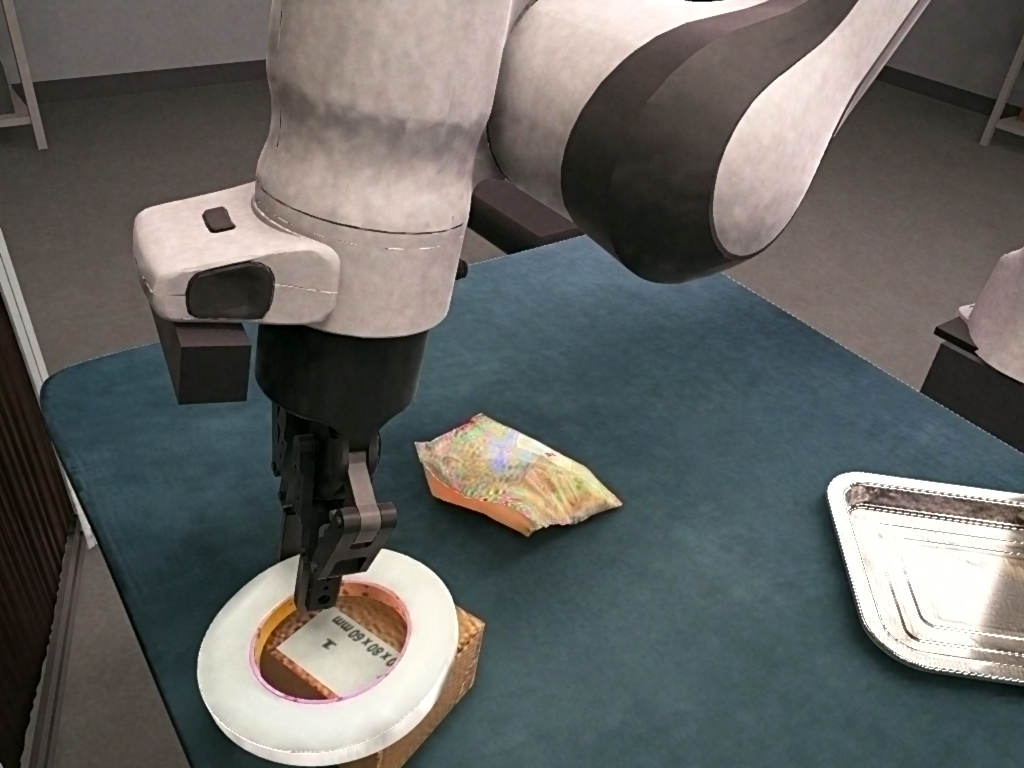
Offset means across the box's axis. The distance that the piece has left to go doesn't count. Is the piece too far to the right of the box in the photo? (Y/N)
N
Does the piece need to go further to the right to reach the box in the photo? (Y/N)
Y
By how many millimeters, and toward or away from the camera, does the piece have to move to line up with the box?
26.3 mm away from the camera.
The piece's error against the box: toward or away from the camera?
Toward
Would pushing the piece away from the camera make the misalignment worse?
No
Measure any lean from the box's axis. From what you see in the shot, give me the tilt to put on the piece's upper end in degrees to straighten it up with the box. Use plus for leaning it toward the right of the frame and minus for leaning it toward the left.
4°
